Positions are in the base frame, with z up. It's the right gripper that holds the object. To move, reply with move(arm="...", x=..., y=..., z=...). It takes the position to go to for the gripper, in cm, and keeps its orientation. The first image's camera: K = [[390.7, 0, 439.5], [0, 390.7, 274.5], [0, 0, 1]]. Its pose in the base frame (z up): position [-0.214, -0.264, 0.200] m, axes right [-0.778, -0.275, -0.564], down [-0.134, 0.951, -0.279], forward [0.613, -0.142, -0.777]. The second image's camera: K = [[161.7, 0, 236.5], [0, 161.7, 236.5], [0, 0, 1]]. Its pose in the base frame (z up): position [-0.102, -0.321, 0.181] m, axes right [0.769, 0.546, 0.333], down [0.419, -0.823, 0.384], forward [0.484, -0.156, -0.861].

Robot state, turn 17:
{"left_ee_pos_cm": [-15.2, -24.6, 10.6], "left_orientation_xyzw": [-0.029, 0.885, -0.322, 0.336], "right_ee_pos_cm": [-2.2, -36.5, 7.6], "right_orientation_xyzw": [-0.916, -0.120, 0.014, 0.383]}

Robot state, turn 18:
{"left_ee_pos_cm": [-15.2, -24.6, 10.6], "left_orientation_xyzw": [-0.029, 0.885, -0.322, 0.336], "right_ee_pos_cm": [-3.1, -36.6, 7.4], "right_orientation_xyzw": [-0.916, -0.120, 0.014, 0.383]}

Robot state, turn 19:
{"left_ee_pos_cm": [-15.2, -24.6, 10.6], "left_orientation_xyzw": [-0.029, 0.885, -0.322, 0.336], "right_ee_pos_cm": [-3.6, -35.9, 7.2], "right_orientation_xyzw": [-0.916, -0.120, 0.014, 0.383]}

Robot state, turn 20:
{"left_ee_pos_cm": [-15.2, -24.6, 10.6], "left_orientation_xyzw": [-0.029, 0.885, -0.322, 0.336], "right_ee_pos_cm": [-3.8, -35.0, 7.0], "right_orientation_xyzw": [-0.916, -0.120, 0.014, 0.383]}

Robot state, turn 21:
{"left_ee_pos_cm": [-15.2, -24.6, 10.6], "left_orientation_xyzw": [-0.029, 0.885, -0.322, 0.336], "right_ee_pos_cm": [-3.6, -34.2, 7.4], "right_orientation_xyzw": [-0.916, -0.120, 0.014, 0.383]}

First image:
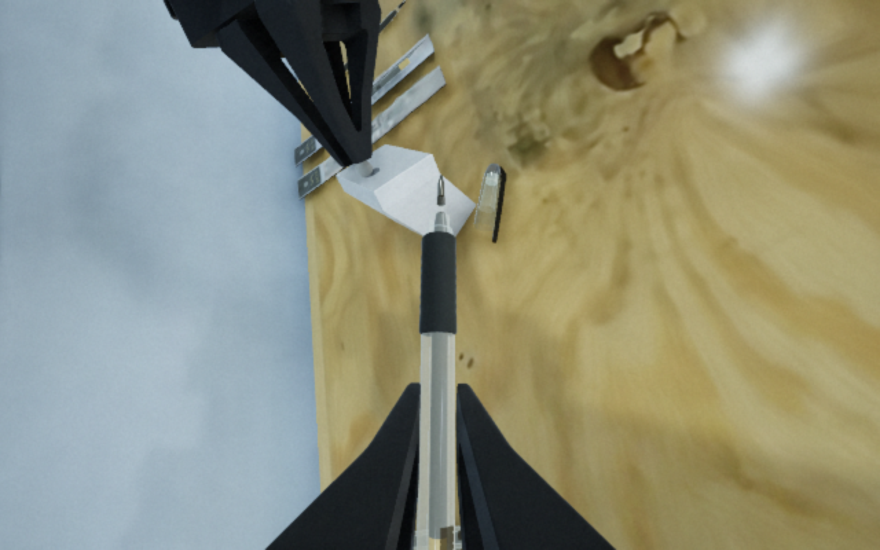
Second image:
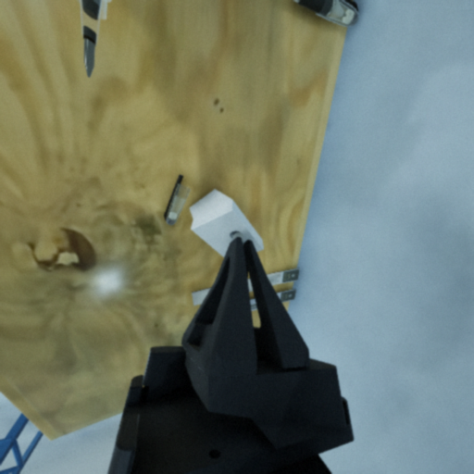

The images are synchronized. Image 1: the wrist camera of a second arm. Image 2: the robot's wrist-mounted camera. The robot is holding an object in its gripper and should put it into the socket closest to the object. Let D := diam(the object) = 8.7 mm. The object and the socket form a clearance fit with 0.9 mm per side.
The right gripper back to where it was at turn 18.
move(arm="right", x=-3.1, y=-36.6, z=7.4)
